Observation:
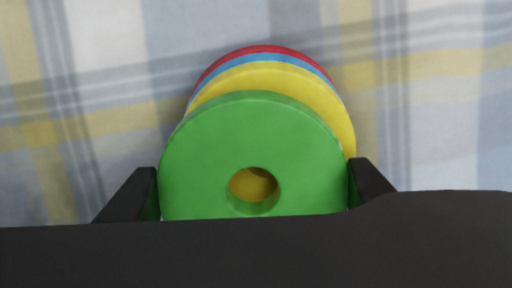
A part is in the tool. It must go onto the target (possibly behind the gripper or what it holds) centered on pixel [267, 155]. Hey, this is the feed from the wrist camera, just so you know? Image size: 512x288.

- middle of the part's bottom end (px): [253, 178]
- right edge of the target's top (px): [357, 153]
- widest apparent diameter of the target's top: 181 px
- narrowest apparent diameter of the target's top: 164 px
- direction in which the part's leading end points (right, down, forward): [0.00, -0.34, 0.94]
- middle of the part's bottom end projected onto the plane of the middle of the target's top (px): [253, 166]
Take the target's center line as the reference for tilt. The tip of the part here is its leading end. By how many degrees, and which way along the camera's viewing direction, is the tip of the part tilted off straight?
3° away from the camera
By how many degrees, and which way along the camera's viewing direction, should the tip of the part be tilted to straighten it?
3° toward the camera
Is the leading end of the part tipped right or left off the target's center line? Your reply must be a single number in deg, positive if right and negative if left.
0
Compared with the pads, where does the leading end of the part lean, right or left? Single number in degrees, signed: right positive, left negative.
0
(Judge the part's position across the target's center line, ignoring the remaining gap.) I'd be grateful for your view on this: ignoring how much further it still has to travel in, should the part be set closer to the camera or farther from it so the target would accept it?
closer
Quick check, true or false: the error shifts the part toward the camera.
False
